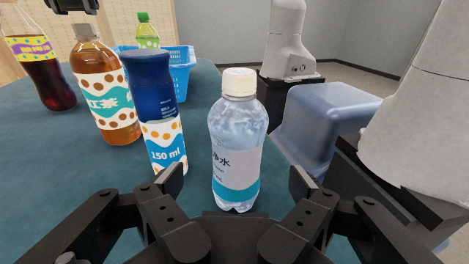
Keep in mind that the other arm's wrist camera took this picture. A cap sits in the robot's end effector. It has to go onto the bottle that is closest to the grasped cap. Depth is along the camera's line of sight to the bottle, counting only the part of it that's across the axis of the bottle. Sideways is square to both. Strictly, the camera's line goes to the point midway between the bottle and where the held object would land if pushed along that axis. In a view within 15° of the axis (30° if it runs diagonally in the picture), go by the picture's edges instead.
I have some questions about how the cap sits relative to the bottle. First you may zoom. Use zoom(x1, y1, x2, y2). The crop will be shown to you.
zoom(20, 0, 120, 100)
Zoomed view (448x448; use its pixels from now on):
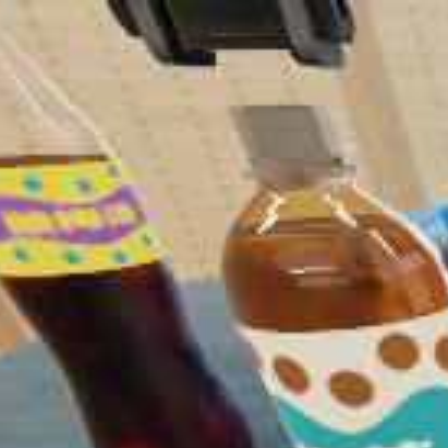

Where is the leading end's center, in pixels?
(248, 48)

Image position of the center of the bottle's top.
(277, 105)

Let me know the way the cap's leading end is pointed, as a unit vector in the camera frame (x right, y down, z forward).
[-0.01, 0.82, 0.57]

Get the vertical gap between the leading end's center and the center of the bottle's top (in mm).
14.6

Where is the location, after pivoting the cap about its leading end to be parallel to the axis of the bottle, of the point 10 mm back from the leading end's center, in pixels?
(233, 7)

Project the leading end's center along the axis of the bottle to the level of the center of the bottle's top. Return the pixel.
(270, 105)

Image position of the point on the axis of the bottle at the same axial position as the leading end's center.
(256, 48)

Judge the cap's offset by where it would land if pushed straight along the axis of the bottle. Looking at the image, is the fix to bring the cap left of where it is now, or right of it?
The fix is to bring it right.

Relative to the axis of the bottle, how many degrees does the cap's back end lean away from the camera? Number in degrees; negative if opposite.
-1

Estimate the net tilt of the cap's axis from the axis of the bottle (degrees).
2
